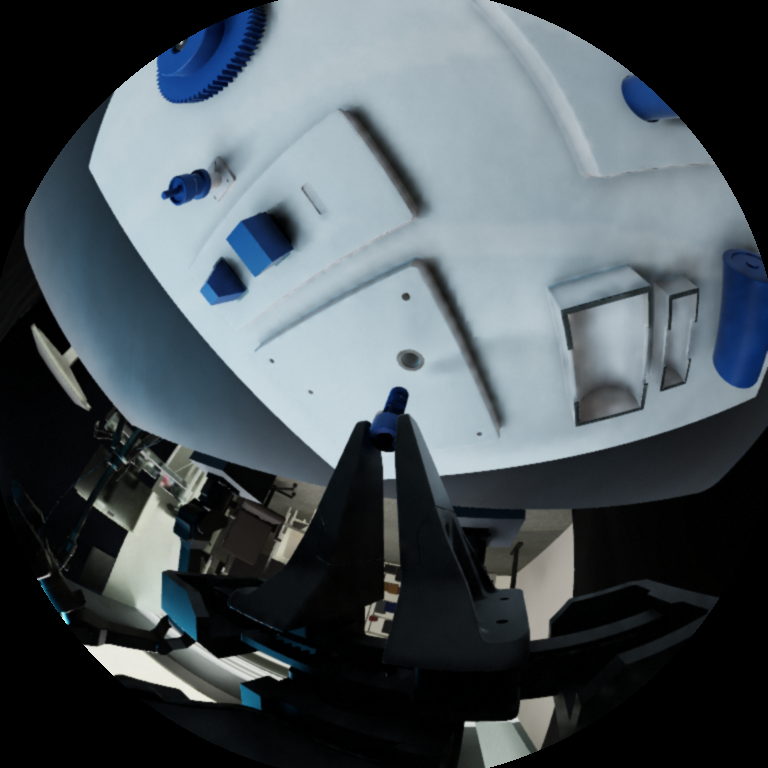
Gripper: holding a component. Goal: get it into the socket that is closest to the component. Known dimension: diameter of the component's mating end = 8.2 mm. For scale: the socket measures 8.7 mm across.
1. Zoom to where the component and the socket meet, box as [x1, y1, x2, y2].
[320, 310, 480, 470]
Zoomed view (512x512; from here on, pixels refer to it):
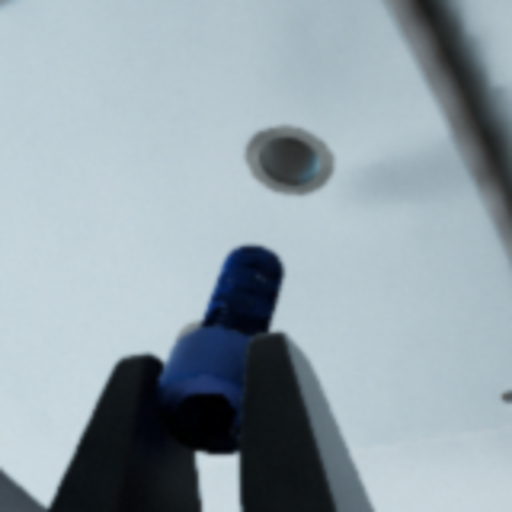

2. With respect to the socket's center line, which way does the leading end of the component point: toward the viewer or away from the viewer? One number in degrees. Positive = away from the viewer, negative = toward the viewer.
11

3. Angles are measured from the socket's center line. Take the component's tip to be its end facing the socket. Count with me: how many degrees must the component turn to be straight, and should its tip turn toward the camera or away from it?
11 degrees, toward the camera.

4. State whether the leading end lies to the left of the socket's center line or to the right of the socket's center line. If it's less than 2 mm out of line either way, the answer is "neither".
neither

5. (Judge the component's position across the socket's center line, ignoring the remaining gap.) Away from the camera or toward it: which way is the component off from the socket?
away

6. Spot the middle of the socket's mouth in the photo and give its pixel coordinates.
(289, 161)

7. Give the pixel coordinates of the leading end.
(254, 268)

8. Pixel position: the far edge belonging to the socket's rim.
(282, 183)

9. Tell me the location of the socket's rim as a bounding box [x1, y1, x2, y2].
[259, 137, 319, 185]

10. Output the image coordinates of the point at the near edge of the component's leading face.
(261, 244)

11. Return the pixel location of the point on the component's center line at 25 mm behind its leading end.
(215, 394)

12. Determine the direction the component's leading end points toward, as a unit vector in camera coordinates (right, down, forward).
[0.22, -0.53, 0.82]

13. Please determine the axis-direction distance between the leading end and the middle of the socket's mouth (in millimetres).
17.1 mm

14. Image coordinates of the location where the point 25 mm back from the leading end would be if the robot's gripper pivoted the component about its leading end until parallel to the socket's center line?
(207, 420)

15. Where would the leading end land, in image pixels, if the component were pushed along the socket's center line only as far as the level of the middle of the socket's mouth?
(278, 186)

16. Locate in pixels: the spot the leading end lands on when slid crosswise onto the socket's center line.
(265, 243)
